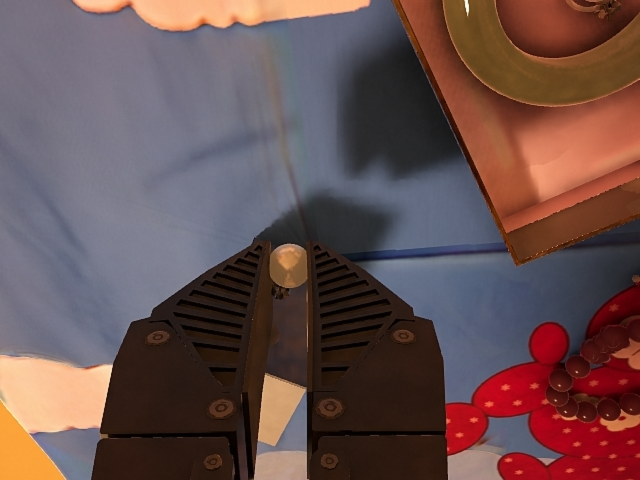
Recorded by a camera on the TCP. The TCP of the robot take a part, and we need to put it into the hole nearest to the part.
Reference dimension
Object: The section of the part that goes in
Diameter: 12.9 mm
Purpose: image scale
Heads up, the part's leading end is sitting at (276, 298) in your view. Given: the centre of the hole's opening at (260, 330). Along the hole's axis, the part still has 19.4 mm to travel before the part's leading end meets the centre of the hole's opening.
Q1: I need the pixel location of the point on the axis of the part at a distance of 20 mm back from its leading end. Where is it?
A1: (294, 254)
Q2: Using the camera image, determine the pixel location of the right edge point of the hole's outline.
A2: (279, 338)
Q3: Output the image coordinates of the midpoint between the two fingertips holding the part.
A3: (289, 281)
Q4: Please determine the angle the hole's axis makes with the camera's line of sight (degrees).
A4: 47°
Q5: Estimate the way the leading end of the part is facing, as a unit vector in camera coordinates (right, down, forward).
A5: [-0.33, 0.74, 0.59]
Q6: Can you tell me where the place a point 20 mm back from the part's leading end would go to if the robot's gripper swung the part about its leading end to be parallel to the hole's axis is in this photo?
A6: (296, 251)
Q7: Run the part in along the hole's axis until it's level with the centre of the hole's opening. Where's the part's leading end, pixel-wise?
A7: (258, 338)
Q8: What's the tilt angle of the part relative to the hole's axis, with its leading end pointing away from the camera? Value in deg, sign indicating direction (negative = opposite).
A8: +5
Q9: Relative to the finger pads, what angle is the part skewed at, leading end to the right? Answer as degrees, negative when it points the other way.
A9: -18
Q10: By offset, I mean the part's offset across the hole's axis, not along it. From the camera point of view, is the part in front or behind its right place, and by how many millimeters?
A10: In front, 4.0 mm
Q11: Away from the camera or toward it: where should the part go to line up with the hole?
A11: Away from it
